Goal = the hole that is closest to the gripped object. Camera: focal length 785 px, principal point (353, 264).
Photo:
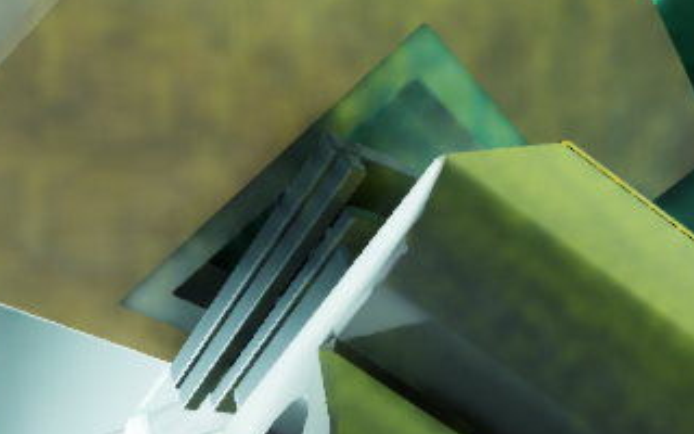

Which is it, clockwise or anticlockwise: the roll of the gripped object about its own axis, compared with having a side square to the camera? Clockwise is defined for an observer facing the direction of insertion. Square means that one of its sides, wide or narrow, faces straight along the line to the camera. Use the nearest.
Anticlockwise

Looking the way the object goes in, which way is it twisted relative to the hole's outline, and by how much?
Counterclockwise, 16°

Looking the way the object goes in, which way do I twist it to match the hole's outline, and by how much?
Clockwise, 16°

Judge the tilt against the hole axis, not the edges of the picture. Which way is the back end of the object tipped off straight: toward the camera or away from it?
The back end is tipped toward the camera.

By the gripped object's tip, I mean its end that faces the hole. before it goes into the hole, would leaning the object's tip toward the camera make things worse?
no

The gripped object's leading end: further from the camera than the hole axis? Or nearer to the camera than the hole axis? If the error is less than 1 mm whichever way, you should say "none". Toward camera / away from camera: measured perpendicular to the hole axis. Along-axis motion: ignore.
Nearer

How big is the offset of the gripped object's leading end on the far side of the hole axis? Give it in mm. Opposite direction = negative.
-2.2

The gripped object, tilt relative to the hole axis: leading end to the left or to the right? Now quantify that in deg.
1° right

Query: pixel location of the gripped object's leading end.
(369, 294)

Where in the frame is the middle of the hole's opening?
(381, 254)

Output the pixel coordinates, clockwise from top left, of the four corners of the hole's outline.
(170, 293), (415, 74), (554, 222), (358, 376)

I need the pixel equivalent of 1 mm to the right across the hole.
6.4

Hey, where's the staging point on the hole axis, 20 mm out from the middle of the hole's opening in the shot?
(436, 353)

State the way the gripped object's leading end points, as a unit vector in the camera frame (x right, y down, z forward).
[-0.33, -0.65, 0.68]

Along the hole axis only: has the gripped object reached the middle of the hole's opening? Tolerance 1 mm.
No

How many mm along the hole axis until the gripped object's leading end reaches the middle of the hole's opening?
7.2 mm
